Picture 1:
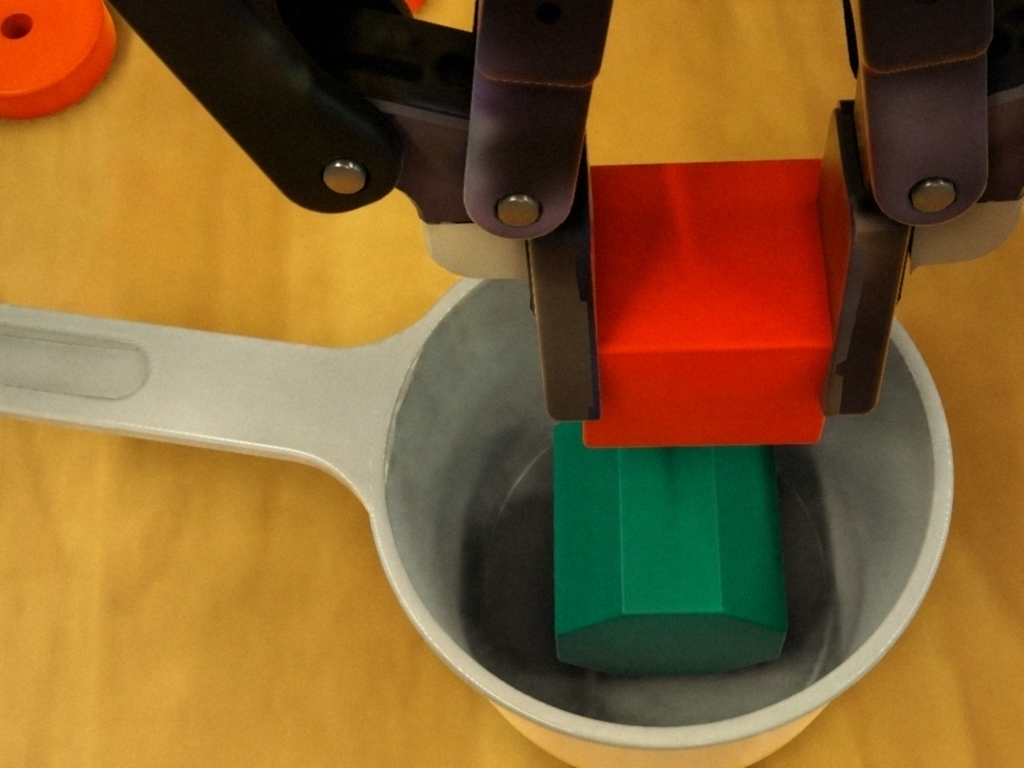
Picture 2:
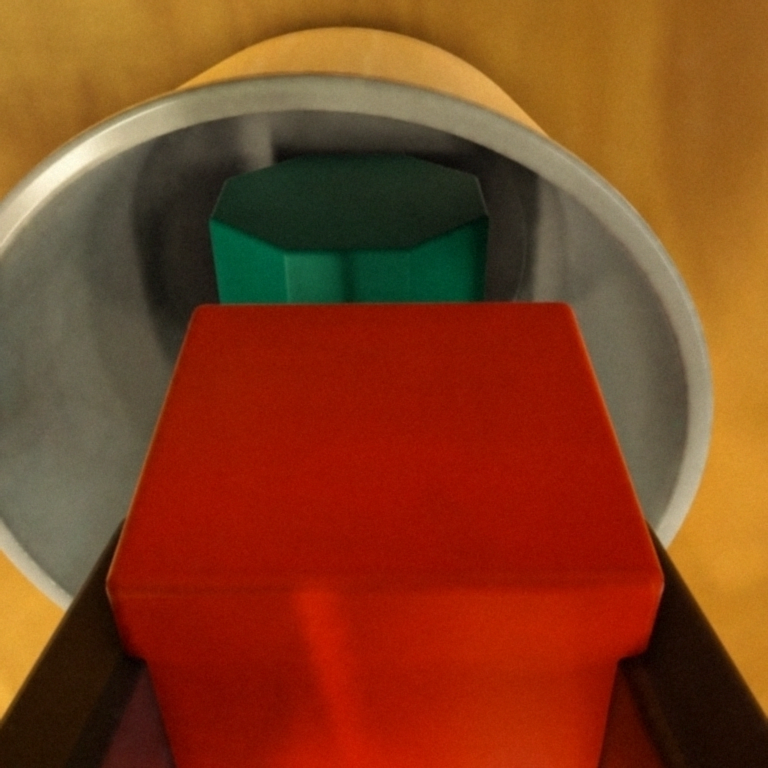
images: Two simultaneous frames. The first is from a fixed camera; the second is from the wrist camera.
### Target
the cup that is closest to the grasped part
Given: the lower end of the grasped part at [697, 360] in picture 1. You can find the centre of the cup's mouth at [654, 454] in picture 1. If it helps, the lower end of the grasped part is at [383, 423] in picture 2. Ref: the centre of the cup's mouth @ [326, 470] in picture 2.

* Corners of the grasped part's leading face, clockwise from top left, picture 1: [581, 280], [806, 274], [821, 445], [583, 450]
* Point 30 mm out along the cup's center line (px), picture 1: [653, 365]
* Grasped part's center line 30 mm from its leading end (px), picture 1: [706, 258]
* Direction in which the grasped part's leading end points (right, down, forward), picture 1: [0.07, 0.43, 0.90]
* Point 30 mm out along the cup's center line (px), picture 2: [301, 699]
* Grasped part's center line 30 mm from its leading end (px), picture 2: [385, 684]
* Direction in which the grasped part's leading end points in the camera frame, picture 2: [0.00, -0.56, 0.83]
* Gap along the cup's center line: 7.0 mm
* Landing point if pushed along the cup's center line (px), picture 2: [384, 383]
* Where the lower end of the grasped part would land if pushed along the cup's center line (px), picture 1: [696, 381]
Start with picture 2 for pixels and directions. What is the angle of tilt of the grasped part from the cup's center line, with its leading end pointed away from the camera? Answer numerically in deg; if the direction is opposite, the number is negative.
0
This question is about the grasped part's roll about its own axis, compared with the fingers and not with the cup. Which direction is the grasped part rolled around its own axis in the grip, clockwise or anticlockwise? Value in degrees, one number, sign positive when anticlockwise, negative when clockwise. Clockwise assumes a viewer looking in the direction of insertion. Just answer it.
0
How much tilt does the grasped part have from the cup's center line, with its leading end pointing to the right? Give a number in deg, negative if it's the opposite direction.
-1
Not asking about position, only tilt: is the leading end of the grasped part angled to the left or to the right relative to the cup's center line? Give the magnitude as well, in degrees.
Left, 1°
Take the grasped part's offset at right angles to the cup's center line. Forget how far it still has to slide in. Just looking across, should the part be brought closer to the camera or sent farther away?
farther away
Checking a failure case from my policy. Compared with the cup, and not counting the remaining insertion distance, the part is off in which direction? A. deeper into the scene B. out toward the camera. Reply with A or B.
B
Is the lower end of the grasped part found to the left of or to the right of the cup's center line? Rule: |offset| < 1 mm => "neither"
Right
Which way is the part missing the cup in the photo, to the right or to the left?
It's missing it to the right.
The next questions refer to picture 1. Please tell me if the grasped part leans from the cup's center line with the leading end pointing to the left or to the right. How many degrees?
Left, 1°
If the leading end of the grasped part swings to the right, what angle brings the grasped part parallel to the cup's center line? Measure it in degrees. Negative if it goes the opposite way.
1
